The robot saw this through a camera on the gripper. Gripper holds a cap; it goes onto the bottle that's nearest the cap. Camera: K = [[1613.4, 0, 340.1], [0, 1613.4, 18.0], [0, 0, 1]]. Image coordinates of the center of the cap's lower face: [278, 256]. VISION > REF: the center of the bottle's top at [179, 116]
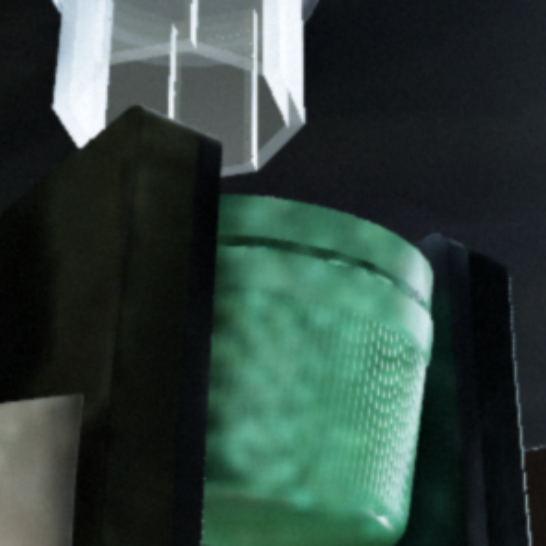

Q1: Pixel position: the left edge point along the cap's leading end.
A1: [125, 233]

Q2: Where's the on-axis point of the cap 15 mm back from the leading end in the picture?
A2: [249, 441]

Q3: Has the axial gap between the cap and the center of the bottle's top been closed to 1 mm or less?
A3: No

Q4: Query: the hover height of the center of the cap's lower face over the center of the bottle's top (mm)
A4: 11.6

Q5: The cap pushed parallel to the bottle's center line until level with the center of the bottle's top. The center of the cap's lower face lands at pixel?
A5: [277, 138]

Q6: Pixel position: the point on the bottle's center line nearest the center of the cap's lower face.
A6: [175, 236]

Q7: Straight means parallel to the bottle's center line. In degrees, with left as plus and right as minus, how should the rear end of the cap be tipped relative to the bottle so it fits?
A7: -9°

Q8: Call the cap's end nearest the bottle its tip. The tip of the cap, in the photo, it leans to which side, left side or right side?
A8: right

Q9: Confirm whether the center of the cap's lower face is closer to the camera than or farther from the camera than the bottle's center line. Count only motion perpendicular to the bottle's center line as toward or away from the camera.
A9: Farther

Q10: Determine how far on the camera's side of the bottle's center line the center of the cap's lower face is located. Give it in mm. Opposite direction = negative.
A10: -3.0

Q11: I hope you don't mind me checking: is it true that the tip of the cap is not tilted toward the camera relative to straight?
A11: No

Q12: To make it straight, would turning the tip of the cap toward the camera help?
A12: No

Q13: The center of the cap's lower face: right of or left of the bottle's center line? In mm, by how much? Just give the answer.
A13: 8.2 mm right

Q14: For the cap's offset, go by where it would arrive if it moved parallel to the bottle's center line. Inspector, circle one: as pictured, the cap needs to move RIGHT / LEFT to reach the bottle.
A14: Left
